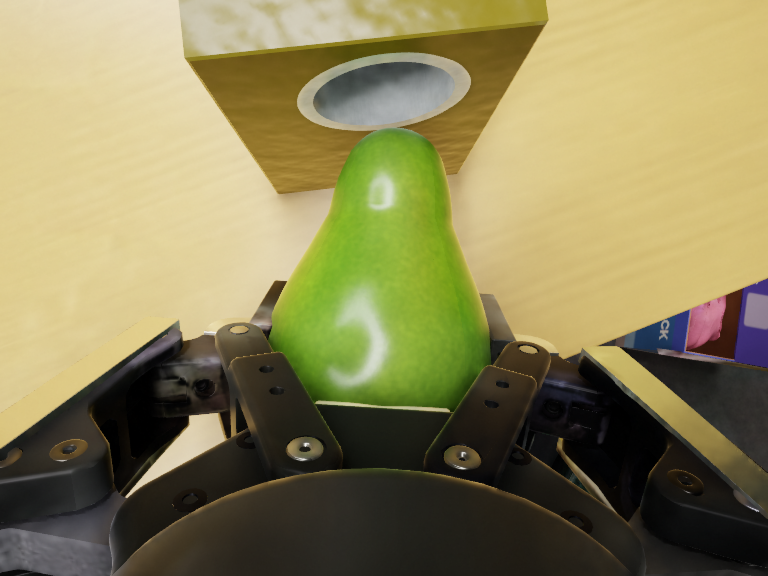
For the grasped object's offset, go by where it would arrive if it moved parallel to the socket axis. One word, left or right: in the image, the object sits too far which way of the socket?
right
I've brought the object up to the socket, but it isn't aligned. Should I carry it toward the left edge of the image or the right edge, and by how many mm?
The left edge, 3 mm
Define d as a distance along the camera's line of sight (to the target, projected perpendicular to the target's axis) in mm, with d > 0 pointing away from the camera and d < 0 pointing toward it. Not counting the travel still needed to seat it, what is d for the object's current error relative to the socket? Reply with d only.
16
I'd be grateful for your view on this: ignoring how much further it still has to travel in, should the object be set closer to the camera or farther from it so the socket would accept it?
closer
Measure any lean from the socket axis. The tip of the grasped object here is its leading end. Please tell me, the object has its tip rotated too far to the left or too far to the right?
Too far to the right.
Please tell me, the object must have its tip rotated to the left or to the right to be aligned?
To the left.
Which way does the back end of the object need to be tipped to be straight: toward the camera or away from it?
The back end needs to be tipped toward the camera.
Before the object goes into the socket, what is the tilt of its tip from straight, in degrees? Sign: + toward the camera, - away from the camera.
+2°
